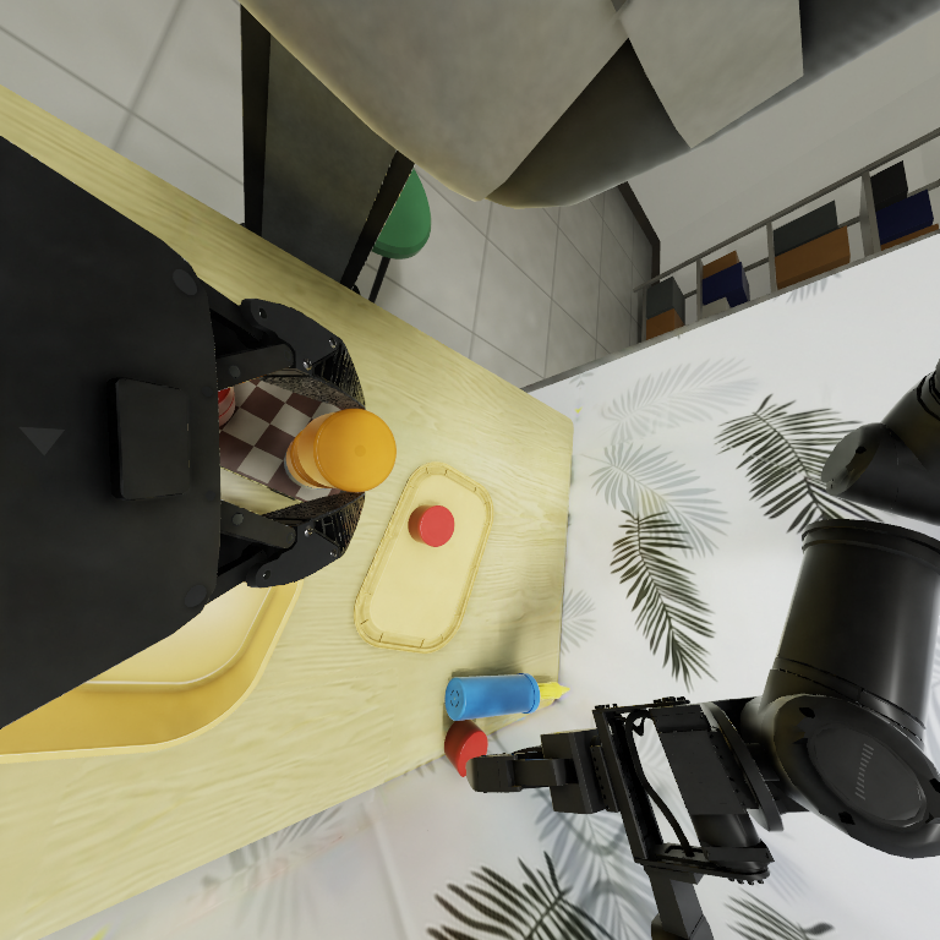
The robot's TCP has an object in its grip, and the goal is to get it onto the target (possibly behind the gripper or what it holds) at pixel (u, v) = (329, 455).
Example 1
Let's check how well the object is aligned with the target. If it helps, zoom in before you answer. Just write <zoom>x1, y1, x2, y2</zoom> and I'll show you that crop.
<zoom>280, 360, 430, 510</zoom>
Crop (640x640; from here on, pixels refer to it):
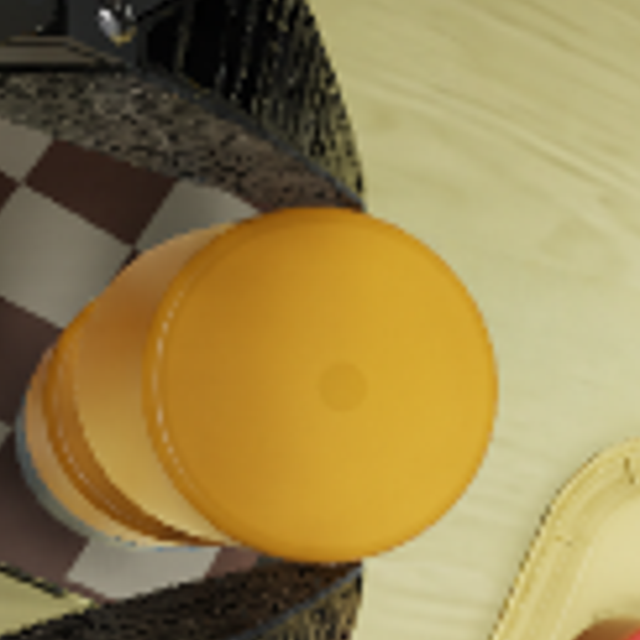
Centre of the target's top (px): (211, 405)
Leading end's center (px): (250, 385)
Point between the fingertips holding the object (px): (348, 387)
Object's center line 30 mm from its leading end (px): (323, 387)
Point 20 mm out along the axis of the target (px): (236, 394)
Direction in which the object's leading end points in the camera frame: [-0.70, -0.06, 0.71]
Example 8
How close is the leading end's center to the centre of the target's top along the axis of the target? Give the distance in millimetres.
Can't tell exactly when looking along the axis: about 16 to 43 mm. A look from the side would help.
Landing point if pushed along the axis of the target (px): (211, 403)
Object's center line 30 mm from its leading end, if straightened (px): (300, 363)
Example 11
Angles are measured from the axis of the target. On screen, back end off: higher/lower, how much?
Lower, 6°
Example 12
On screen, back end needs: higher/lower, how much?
Higher, 6°
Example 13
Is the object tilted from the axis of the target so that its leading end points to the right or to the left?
Left
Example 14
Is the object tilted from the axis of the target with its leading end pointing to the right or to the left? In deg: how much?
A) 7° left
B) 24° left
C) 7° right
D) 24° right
A
